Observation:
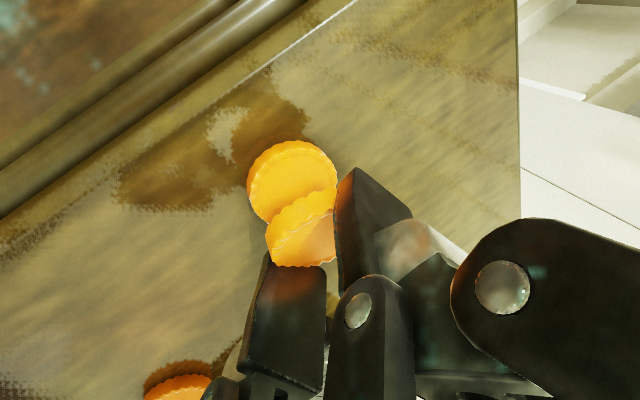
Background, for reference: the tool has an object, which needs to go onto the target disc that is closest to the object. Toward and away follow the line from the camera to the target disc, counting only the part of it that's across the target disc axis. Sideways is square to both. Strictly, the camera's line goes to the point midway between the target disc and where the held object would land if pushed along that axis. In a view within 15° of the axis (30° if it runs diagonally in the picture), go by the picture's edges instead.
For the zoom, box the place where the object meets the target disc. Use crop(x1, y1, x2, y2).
crop(200, 90, 450, 340)
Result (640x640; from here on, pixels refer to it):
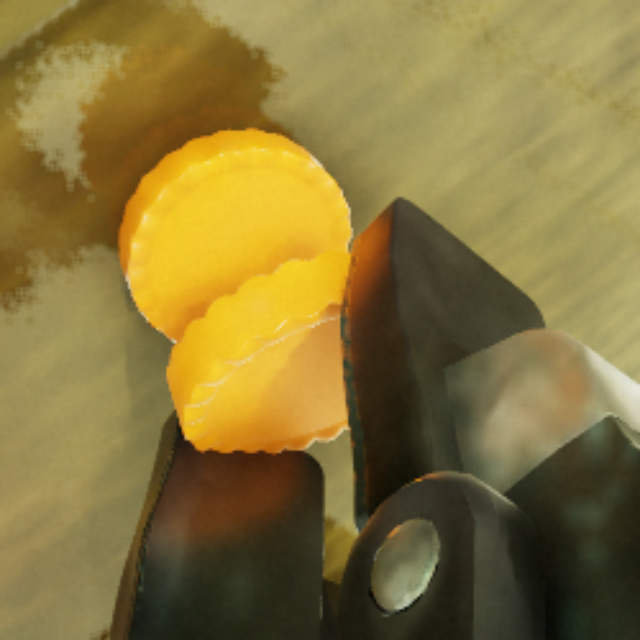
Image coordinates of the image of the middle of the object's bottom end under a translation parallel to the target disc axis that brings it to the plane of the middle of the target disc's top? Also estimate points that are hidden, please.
(245, 248)
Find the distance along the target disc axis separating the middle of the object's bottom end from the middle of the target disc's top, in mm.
21
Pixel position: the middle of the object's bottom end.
(301, 336)
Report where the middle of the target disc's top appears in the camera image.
(245, 257)
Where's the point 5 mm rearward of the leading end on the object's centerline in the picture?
(317, 373)
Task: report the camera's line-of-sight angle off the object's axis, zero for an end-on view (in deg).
61.6
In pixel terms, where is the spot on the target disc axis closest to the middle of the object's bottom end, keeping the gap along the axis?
(302, 347)
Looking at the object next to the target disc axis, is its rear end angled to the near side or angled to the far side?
Far side
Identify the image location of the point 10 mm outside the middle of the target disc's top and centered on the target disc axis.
(271, 297)
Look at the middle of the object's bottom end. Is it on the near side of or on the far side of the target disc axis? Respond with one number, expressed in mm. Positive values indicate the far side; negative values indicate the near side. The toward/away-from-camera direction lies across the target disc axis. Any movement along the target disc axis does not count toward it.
-1
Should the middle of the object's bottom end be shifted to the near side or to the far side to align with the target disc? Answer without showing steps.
Far side
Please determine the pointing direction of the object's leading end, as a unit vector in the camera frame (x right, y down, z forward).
[-0.35, -0.77, 0.53]
